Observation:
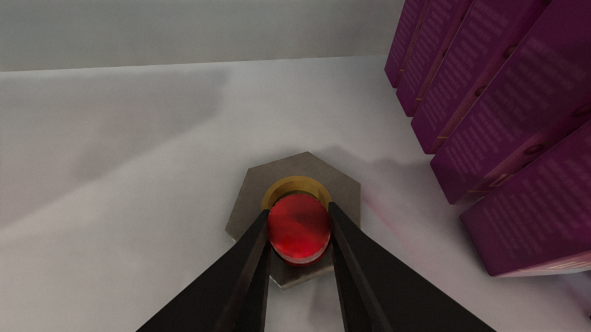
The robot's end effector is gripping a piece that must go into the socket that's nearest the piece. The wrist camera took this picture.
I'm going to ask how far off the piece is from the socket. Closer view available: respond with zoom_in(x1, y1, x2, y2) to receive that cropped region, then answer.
zoom_in(170, 82, 420, 332)
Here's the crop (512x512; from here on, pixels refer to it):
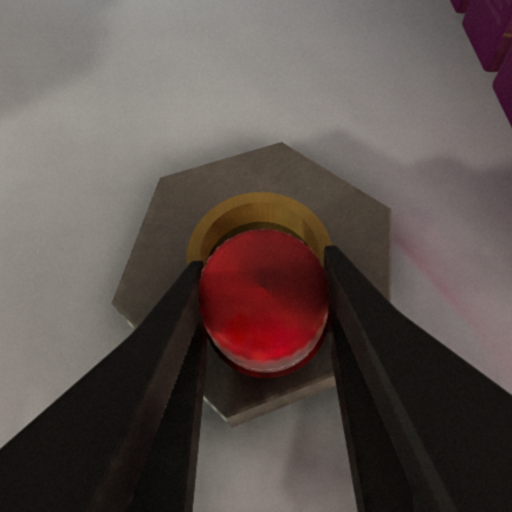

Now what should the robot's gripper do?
Swing the piece's upper end 7 degrees away from the camera, pivoting on its bottom. Move the piece 20.1 mm away from the camera. Then slide it straight in.

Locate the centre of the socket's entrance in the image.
(259, 252)

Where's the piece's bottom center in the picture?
(266, 310)

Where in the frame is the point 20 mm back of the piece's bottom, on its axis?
(263, 290)

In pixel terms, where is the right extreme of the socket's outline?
(319, 249)

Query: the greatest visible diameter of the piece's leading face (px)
128 px

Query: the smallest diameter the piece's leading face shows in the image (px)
125 px

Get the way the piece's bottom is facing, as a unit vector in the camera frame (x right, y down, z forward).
[0.04, 0.49, 0.87]

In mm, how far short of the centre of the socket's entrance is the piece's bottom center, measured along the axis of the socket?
7.1 mm

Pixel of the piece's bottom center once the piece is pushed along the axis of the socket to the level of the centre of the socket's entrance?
(266, 318)

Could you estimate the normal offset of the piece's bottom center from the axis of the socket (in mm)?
20.1 mm
